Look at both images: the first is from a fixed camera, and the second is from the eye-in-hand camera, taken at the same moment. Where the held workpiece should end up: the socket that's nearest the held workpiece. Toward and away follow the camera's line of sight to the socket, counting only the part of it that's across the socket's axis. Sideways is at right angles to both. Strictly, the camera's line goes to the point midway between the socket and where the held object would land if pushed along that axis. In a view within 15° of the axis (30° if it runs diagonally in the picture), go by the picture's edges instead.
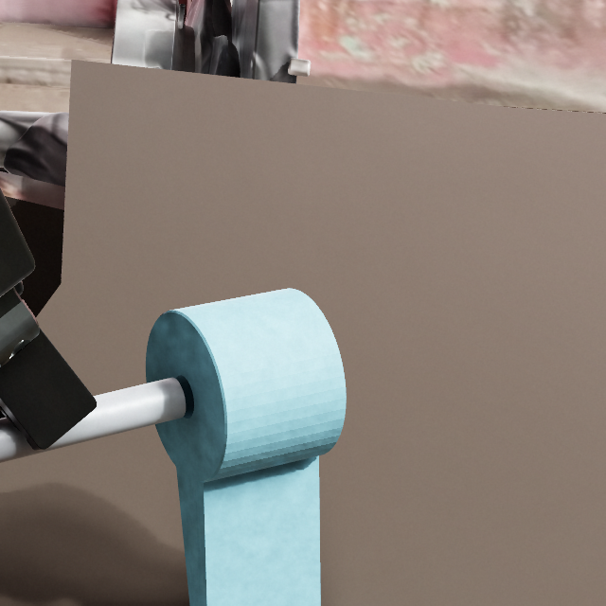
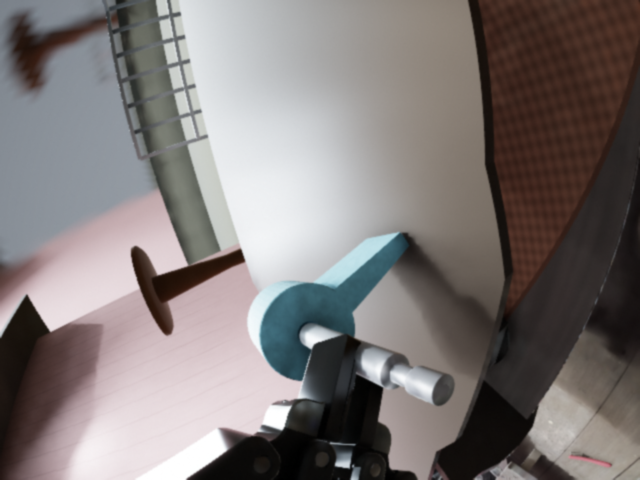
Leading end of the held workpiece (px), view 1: (177, 397)
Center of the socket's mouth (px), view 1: (183, 396)
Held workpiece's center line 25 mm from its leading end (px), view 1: (98, 416)
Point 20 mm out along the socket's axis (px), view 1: (122, 409)
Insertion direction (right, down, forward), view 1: [0.86, -0.17, 0.48]
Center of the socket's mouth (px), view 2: (310, 333)
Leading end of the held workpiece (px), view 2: (310, 334)
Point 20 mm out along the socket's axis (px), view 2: (325, 342)
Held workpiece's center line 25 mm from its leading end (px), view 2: (334, 345)
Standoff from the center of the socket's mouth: 2.1 mm
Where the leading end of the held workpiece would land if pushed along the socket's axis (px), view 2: (309, 333)
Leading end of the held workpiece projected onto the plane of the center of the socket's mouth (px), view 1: (184, 395)

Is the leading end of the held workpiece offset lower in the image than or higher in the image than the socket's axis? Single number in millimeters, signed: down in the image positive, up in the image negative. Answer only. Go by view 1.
-0.3

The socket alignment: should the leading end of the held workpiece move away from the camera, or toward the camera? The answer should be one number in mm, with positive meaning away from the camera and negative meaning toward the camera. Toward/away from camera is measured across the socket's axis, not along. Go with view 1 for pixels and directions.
0.4

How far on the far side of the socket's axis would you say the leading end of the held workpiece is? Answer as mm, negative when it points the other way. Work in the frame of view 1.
-0.4

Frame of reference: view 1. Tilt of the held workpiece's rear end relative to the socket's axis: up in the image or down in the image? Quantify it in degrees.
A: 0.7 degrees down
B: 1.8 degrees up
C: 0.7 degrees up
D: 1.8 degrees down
D

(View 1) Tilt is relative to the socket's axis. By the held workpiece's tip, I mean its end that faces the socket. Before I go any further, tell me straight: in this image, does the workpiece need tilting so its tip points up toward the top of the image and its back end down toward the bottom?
No

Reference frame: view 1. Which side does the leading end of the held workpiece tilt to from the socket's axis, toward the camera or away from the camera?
Toward

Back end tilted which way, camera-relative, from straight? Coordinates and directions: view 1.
Away from the camera.
